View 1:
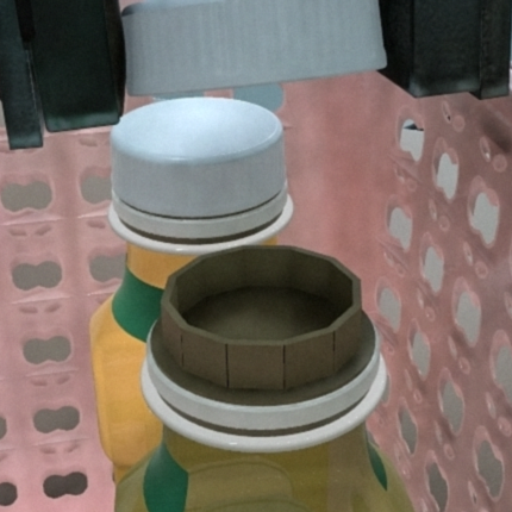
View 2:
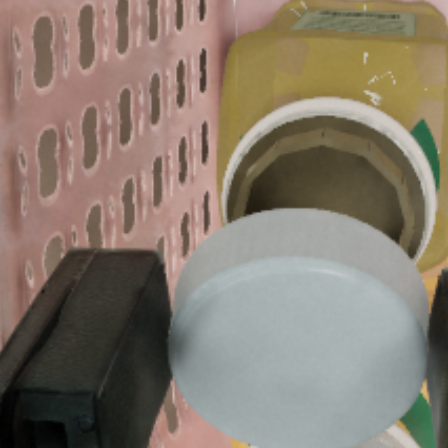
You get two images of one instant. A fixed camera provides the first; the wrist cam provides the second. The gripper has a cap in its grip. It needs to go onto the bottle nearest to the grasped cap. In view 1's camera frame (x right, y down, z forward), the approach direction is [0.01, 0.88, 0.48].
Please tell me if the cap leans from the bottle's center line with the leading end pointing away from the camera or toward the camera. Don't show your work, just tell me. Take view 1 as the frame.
toward
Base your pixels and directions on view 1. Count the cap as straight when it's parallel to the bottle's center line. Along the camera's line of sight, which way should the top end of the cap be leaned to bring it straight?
Toward the camera
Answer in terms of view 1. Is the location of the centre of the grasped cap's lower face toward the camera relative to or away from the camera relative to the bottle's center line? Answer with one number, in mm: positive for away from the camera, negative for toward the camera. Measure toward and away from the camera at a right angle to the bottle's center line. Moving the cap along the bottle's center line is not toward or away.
3.4
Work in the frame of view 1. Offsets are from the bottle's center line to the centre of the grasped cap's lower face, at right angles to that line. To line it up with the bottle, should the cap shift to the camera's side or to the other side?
the camera's side
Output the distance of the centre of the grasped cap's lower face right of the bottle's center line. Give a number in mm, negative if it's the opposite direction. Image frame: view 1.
-0.3
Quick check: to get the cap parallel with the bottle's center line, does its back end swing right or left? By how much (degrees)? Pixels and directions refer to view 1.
right, 6°
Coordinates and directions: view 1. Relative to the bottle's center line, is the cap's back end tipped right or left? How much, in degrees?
left, 6°
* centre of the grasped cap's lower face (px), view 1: x=257, y=81
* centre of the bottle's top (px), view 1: x=262, y=289
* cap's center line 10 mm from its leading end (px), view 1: x=249, y=13
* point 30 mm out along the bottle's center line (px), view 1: x=259, y=117
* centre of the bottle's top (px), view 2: x=321, y=227
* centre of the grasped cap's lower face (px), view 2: x=301, y=312
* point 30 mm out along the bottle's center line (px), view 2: x=306, y=282
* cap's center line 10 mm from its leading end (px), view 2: x=297, y=354
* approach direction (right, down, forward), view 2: [0.09, -0.12, 0.99]
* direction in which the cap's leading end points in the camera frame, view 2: [0.05, -0.42, 0.91]
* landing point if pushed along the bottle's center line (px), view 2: x=319, y=244
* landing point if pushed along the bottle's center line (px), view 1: x=260, y=279
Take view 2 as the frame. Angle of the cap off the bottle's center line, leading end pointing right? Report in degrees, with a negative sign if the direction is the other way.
-7
